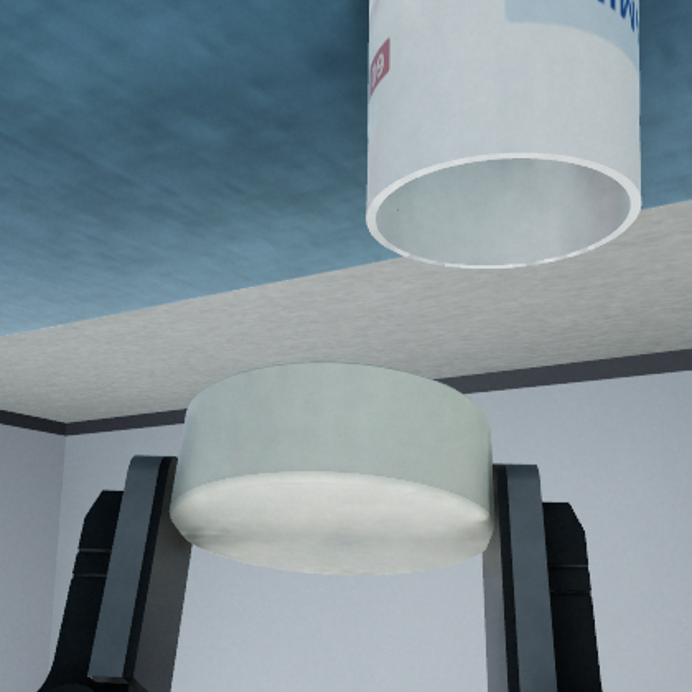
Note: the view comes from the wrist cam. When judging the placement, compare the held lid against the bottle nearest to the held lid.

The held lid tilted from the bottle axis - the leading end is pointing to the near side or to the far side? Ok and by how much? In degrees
Far side, 13.9°
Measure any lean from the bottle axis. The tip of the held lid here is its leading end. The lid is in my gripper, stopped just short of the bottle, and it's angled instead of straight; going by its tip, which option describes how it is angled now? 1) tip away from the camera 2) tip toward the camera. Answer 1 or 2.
1
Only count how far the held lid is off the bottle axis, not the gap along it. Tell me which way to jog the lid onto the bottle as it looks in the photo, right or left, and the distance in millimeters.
Right, 28.2 millimeters
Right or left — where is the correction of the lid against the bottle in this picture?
Right
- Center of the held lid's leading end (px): (337,433)
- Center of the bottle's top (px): (499,219)
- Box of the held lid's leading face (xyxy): [186, 360, 490, 484]
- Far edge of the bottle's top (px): (487,269)
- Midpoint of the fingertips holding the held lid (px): (333,501)
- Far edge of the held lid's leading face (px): (348,484)
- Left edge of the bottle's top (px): (365,222)
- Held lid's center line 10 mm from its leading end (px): (334,486)
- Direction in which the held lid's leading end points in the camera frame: [0.05, -0.93, 0.37]
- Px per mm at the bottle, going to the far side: 2.4
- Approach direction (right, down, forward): [0.03, -0.99, 0.14]
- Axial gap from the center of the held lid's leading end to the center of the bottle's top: 40.2 mm
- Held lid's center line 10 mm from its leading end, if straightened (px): (335,489)
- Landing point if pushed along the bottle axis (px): (343,216)
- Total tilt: 13.9°
